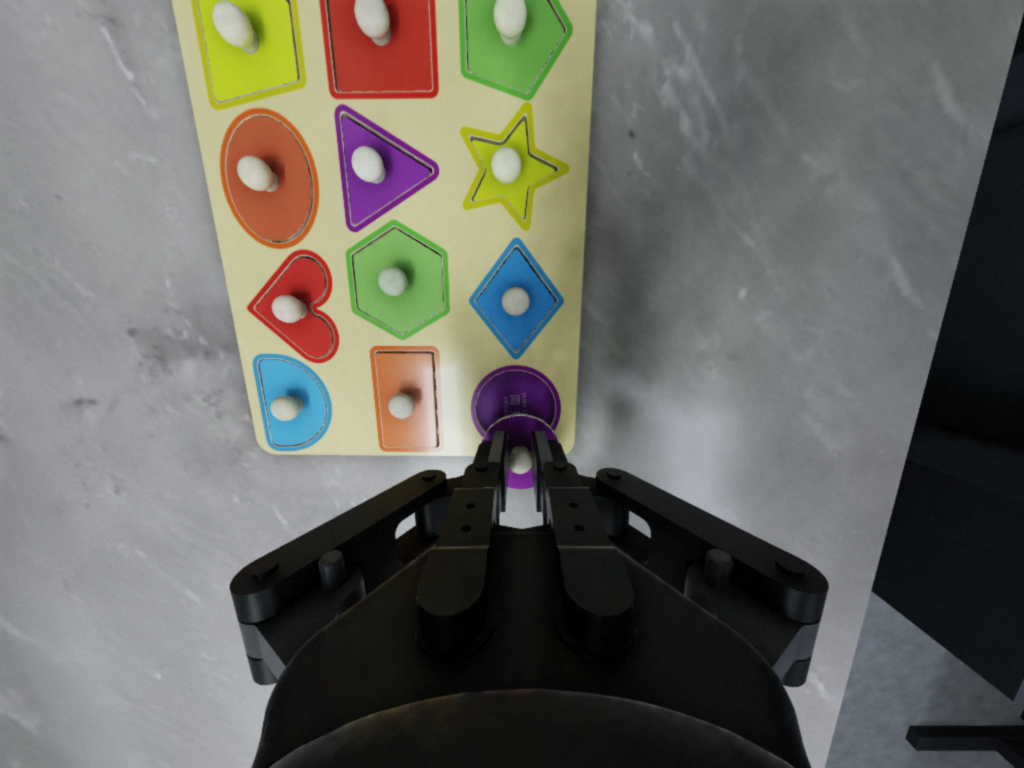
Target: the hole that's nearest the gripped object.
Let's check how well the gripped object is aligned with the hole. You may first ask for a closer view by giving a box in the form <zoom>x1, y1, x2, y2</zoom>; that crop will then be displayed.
<zoom>390, 270, 660, 540</zoom>
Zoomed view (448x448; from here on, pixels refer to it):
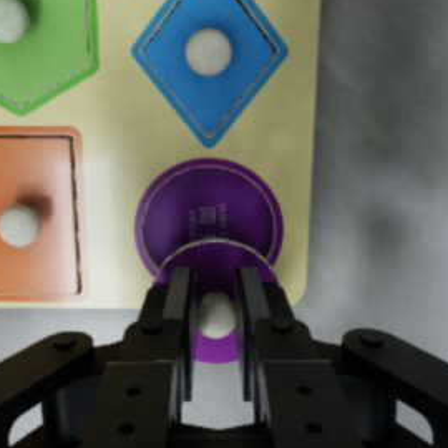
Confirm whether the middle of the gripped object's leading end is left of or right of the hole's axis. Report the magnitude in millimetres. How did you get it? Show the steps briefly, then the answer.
Leading end at (215, 300), hole at (208, 231)
Gap along the axis ≈ 6.8 mm
Pushed straight in, it lands at (215, 291)
Its miss has a component of 6.9 px right
Scale that way ≈ 3.01 px/mm
Offset = 6.9 / 3.01 = 2.3 mm
So: right, 2.3 mm
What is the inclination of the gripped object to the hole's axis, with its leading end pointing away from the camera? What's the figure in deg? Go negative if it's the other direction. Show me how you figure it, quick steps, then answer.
Leading end at (215, 300)
10 mm back along its center line: (215, 314)
If it were straight, that would be at (216, 314)
The difference has a component of 0.7 px away from the camera
At about 3.02 px/mm, that's 0.7 / 3.02 = 0.2 mm
Its tail end leans asin(0.2 / 10) = 1° that way, so its leading end points towards the camera
So: -1
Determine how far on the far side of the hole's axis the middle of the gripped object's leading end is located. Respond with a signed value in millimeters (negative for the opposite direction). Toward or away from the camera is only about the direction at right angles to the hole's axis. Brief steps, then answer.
Leading end at (215, 300), hole at (208, 231)
Gap along the axis ≈ 6.8 mm
Pushed straight in, it lands at (215, 291)
Its miss has a component of 59.6 px away from the camera
Scale that way ≈ 2.84 px/mm
Offset = 59.6 / 2.84 = 21.0 mm
So: 21.0
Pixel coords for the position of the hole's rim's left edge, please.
(142, 231)
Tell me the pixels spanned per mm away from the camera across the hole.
2.9
